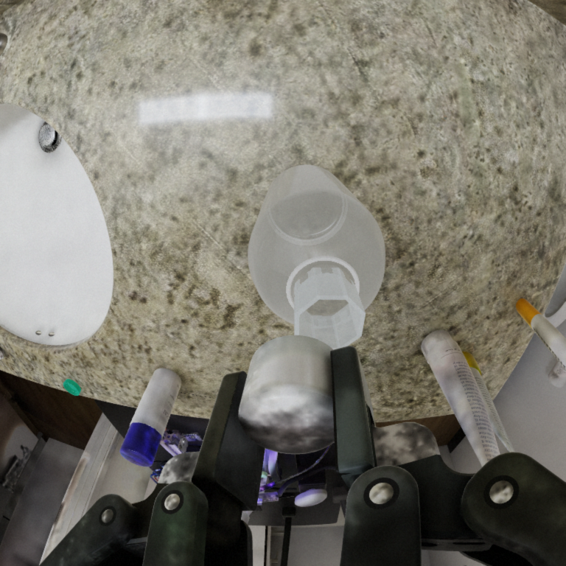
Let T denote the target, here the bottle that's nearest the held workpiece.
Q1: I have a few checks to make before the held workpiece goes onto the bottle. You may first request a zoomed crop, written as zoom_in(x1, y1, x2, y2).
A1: zoom_in(200, 240, 410, 450)
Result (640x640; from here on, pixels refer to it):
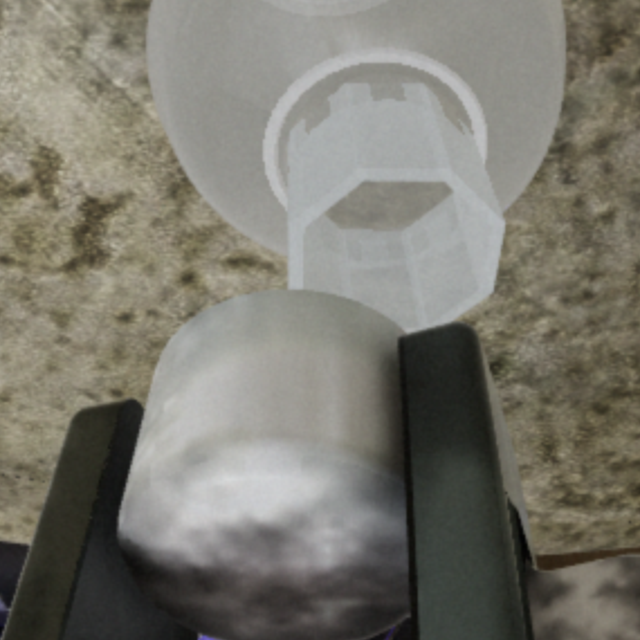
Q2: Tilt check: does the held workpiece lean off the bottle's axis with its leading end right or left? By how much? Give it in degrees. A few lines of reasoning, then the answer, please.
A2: Leading end at x=292, y=402
20 mm back along its center line: x=283, y=557
If it were straight, that would be at x=296, y=567
The difference has a component of 11.5 px left
At about 11.72 px/mm, that's 11.5 / 11.72 = 1.0 mm
Its tail end leans asin(1.0 / 20) = 3° that way, so its leading end points right
Final answer: 3° right
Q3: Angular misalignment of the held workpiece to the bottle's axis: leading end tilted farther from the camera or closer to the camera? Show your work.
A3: If it were straight, the held workpiece would be seen about 47° from end-on
It's seen about 43° from end-on
Its tail end leans 47 - 43 = 4° closer to the camera, so its leading end points farther from the camera
Final answer: Farther
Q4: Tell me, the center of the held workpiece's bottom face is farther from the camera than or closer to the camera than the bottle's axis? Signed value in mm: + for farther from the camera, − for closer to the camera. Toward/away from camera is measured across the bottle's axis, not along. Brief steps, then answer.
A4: Leading end at x=292, y=402, bottle at x=396, y=260
Gap along the axis ≈ 8.6 mm
Pushed straight on, it lands at x=291, y=344
Its miss has a component of 73.2 px farther from the camera
Scale that way ≈ 7.17 px/mm
Offset = 73.2 / 7.17 = 10.2 mm
Final answer: 10.2
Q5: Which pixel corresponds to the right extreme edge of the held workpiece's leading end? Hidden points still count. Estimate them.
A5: x=433, y=392
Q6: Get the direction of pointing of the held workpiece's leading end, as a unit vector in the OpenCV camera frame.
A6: [0.07, -0.43, 0.90]
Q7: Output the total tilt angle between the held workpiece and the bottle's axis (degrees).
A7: 5
